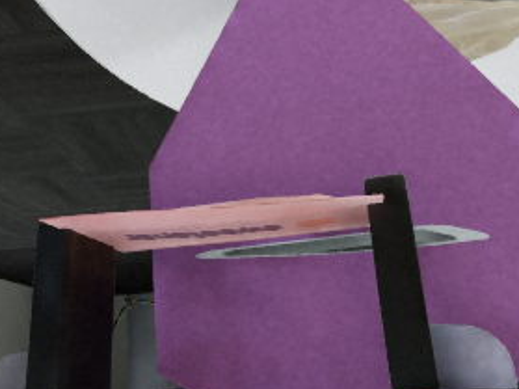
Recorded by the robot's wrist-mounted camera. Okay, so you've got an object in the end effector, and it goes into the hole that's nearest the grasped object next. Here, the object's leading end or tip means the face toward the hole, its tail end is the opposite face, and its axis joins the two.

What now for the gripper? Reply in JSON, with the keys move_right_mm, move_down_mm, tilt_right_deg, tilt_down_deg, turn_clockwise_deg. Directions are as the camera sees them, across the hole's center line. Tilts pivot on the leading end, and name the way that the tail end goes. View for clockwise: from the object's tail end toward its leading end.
{"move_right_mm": 18.2, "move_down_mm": -2.7, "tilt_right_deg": 0, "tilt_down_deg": 1, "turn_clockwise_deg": 0}

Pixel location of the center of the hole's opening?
(333, 246)

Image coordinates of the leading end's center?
(243, 240)

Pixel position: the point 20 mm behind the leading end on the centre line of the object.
(219, 222)

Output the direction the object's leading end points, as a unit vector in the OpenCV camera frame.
[0.27, 0.23, 0.94]

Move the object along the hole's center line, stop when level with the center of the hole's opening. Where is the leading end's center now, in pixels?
(269, 257)
